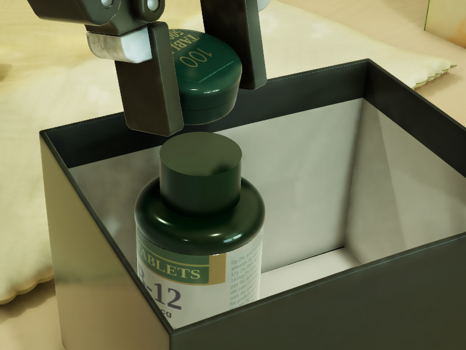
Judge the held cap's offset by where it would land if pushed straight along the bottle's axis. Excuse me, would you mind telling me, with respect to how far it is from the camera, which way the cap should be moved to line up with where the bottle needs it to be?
Nearer the camera
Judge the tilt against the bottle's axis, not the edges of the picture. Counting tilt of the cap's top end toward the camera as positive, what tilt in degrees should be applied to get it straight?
-7°
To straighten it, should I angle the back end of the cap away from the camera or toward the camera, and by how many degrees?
Away from the camera, 7 degrees
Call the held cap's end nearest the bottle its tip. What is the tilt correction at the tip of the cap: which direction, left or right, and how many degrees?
Right, 6°
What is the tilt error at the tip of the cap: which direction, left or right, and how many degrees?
Left, 6°
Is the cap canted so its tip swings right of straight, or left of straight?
Left
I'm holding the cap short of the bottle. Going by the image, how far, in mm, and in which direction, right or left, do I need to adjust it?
7.0 mm, right
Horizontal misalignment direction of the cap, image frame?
left
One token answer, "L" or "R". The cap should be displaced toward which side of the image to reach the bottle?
R
